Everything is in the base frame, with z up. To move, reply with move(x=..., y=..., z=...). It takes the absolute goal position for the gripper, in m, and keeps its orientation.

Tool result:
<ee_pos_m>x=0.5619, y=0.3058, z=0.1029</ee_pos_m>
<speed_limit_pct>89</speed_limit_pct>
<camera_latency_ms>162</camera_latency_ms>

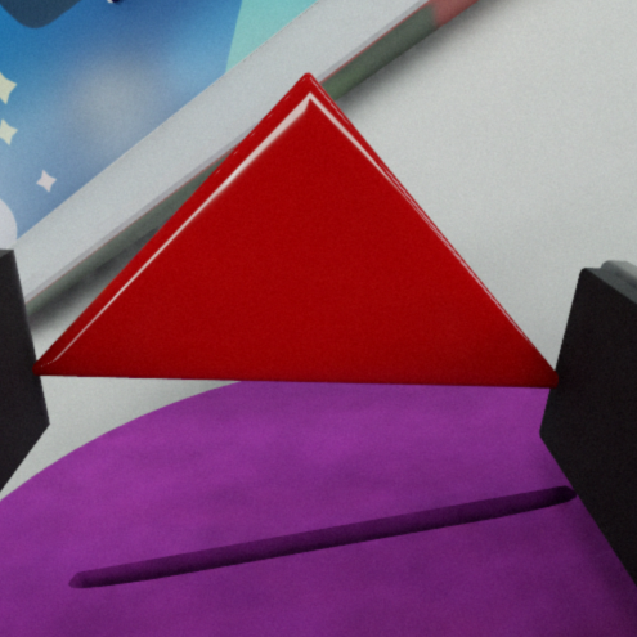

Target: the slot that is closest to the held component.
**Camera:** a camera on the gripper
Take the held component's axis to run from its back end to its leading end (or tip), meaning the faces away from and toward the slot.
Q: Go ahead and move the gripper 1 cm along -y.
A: move(x=0.5619, y=0.2958, z=0.1029)

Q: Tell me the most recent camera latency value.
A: 162 ms
